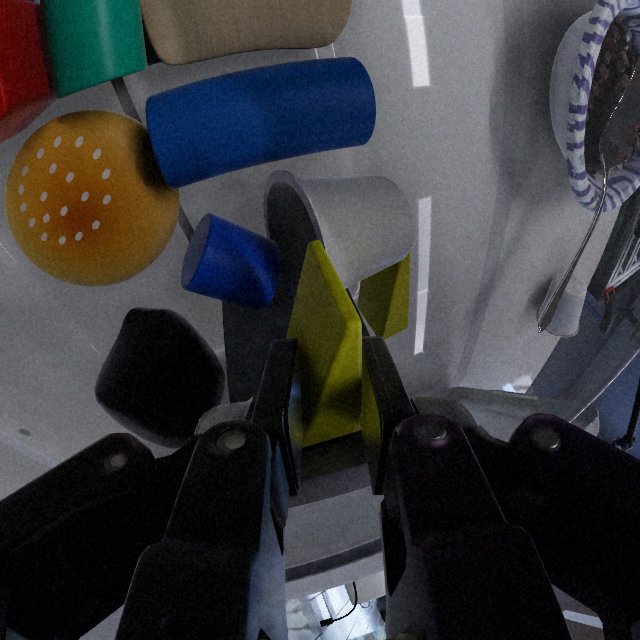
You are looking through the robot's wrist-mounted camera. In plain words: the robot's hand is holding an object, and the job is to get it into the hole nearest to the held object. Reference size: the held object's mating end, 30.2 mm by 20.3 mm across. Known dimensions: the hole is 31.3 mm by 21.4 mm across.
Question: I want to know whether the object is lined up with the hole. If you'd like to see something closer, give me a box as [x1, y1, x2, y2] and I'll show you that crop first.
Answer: [180, 200, 490, 510]
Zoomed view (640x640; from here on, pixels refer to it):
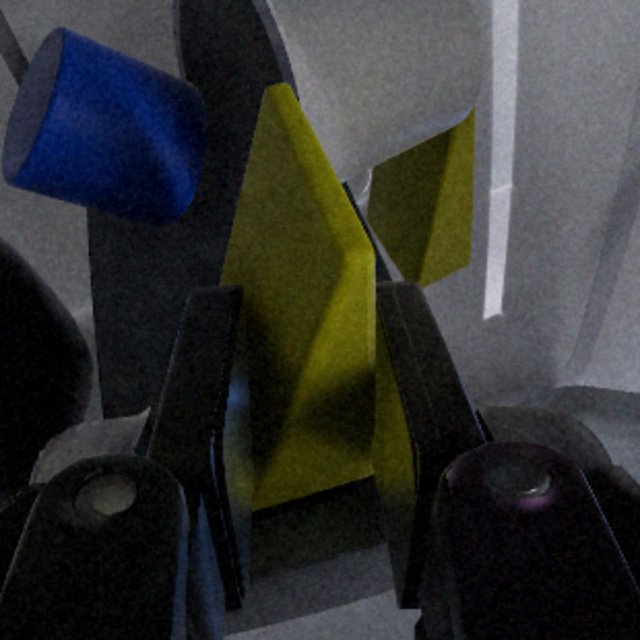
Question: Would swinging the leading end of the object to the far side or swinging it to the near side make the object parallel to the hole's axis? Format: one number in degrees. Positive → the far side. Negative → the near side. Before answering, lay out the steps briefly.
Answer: If it were straight, the object would be seen about 28° from end-on
It's seen about 30° from end-on
Its rear end leans 30 - 28 = 2° to the far side, so its leading end points to the near side
So: 2
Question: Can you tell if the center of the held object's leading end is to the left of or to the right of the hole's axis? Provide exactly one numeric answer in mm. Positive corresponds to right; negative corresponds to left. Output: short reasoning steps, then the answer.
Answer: Leading end at (283, 410), hole at (269, 419)
Gap along the axis ≈ 1.5 mm
Pushed straight in, it lands at (285, 414)
Its miss has a component of 16.2 px right
Scale that way ≈ 6.46 px/mm
Offset = 16.2 / 6.46 = 2.5 mm
So: 2.5
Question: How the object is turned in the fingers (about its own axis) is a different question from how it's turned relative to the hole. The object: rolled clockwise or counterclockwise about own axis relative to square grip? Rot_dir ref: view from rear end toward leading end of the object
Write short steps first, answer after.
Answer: Across its leading end, its midline runs from (222, 428) to (345, 391)
Square in the fingers, that would run from (220, 415) to (348, 404)
So it's rolled about 13° counterclockwise
So: counterclockwise
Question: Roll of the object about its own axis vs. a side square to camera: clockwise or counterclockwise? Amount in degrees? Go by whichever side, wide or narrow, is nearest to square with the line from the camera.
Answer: counterclockwise, 2 degrees
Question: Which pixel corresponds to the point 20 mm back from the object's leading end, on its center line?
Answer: (263, 335)
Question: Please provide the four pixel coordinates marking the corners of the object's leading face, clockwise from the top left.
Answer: (203, 351), (317, 318), (377, 475), (244, 516)
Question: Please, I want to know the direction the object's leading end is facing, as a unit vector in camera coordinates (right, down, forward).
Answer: [0.13, 0.68, 0.73]
